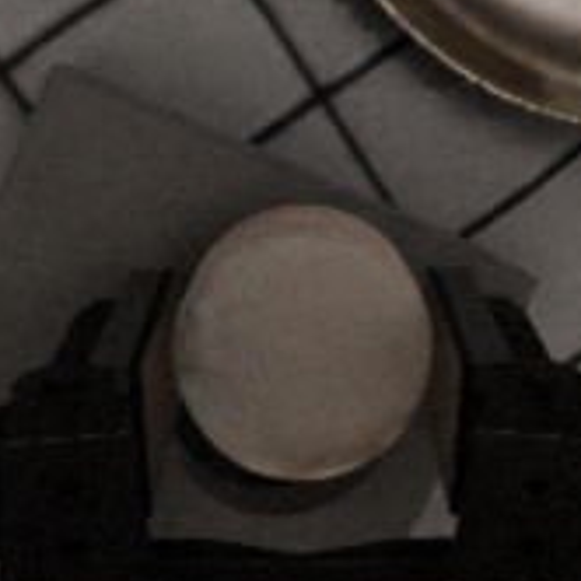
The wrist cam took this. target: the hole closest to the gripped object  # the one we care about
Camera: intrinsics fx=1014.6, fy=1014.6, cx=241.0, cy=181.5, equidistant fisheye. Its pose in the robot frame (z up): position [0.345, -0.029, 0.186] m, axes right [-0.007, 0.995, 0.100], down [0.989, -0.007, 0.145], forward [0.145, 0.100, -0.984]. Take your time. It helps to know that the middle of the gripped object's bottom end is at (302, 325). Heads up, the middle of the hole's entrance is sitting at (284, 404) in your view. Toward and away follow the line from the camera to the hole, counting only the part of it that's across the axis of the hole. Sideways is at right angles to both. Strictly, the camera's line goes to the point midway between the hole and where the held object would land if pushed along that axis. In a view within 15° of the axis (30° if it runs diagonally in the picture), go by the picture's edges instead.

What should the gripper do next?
Swing the gripped object's tail end 8 degrees to the right and 5 degrees further from the camera, pivoting on its leading end. Move the gripped object 8.3 mm to the left and 14.4 mm further from the camera. Then push it straight in.
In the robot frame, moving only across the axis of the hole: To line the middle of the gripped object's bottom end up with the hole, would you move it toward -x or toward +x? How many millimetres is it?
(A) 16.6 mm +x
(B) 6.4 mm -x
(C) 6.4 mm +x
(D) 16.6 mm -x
A
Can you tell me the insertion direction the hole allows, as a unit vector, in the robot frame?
[0.00, 0.00, -1.00]
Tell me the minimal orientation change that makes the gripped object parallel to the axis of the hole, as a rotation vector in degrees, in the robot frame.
[-9, 1, 0]
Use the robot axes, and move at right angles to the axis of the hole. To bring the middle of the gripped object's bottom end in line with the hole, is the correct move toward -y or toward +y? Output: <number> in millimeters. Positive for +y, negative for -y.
-1.5
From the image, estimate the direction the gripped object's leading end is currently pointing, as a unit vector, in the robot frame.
[0.02, 0.16, -0.99]
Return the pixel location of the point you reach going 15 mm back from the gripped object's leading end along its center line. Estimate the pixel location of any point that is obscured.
(302, 352)
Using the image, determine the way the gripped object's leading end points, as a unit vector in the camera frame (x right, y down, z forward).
[0.06, -0.12, 0.99]
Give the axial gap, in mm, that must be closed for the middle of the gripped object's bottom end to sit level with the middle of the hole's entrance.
7.8 mm
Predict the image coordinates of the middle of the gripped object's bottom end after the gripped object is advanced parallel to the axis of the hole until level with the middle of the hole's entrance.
(294, 312)
